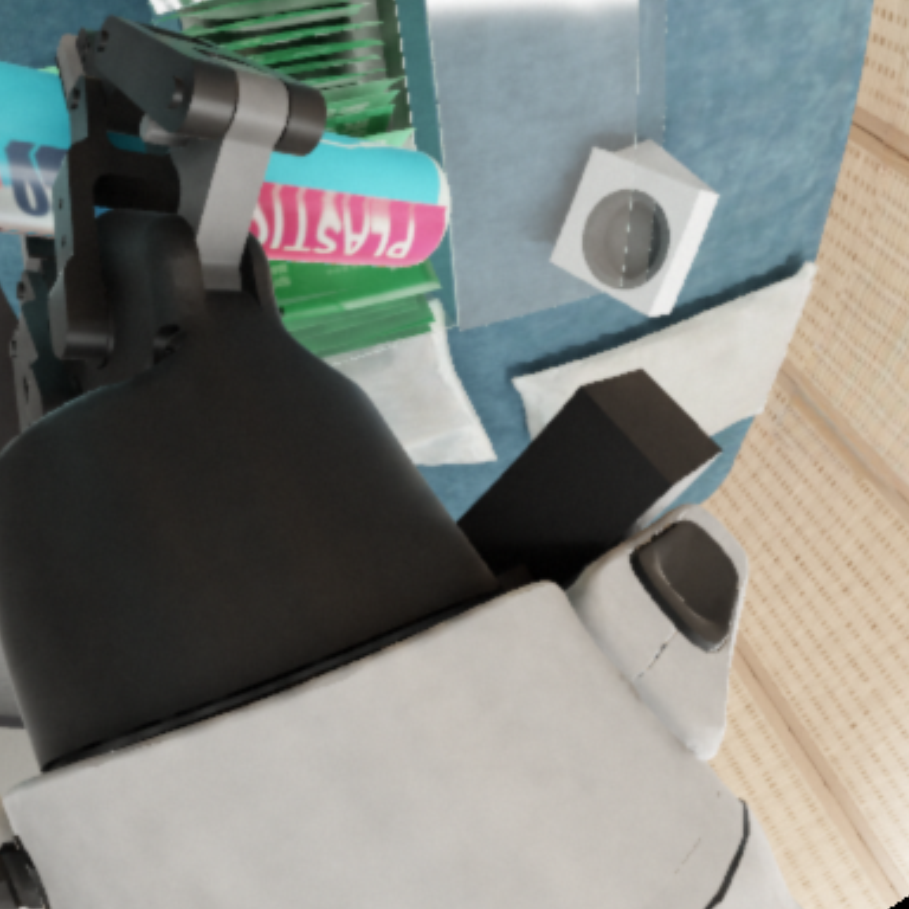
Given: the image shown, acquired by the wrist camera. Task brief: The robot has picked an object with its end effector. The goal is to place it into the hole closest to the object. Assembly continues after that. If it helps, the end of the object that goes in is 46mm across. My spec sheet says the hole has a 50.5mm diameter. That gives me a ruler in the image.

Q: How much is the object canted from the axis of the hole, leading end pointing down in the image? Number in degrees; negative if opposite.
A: -1
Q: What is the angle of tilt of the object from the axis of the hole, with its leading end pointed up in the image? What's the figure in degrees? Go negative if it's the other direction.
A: 1
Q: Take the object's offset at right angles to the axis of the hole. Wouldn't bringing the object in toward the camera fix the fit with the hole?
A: No
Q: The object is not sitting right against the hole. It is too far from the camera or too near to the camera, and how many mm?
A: Too near to the camera, by 5.6 mm.
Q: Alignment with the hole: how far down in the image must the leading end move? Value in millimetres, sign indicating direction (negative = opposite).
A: 2.5
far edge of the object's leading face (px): (373, 203)
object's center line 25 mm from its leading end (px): (362, 202)
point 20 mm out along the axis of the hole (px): (609, 237)
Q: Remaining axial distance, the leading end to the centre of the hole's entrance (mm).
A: Hard to tell from this far: probably 171 to 214 mm. A closer look would settle it.
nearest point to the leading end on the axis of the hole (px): (400, 213)
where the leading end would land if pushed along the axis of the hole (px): (632, 235)
